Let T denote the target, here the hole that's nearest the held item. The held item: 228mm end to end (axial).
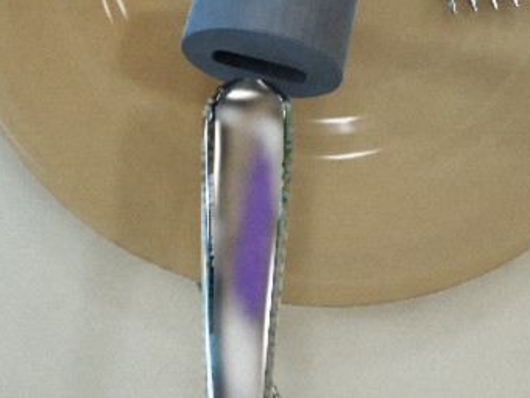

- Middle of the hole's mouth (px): [259, 66]
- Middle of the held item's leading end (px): [250, 81]
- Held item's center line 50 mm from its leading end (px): [240, 336]
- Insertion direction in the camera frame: [0.23, -0.90, 0.36]
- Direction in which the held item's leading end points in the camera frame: [0.04, -0.95, 0.31]
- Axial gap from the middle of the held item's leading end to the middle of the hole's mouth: 6.0 mm
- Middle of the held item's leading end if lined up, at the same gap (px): [254, 91]
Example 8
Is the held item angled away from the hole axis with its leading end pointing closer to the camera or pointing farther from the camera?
Closer
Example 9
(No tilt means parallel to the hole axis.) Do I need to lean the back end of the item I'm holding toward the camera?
Yes.
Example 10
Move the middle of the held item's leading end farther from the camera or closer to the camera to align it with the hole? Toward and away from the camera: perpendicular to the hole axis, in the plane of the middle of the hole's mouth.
Farther
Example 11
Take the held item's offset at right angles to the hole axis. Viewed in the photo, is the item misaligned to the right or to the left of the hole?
Left
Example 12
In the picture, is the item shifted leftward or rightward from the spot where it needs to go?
It's shifted leftward.
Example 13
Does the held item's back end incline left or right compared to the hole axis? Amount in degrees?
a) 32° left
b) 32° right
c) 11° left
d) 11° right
d
